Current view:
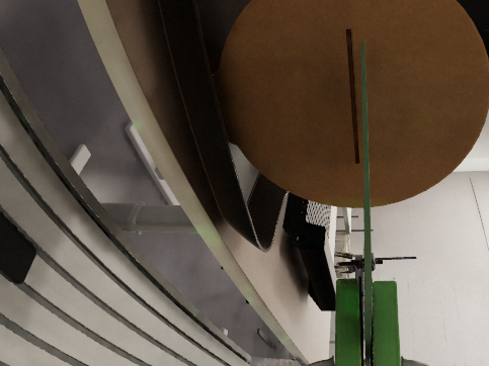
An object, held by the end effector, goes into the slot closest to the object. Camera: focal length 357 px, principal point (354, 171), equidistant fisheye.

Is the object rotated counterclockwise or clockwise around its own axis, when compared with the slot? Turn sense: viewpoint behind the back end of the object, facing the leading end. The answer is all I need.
Clockwise
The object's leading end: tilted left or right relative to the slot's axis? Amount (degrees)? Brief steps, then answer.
Leading end at (364, 111)
50 mm back along its center line: (365, 183)
If it were straight, that would be at (363, 166)
The difference has a component of 3.2 px right
At about 2.48 px/mm, that's 3.2 / 2.48 = 1.3 mm
Its back end leans asin(1.3 / 50) = 1° that way, so its leading end points left
Answer: Left, 1°
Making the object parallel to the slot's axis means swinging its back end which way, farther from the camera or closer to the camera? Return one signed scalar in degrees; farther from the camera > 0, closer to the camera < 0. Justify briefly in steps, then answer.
If it were straight, the object would be seen about 26° from end-on
It's seen about 36° from end-on
Its back end leans 36 - 26 = 10° farther from the camera, so its leading end points closer to the camera
Answer: -10
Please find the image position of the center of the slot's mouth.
(353, 101)
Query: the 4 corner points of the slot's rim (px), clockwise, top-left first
(345, 29), (350, 28), (359, 163), (355, 163)
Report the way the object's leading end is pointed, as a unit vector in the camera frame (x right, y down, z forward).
[0.01, -0.72, 0.70]
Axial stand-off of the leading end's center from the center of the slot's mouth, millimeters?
11.4 mm
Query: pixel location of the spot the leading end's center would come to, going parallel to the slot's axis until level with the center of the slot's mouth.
(364, 102)
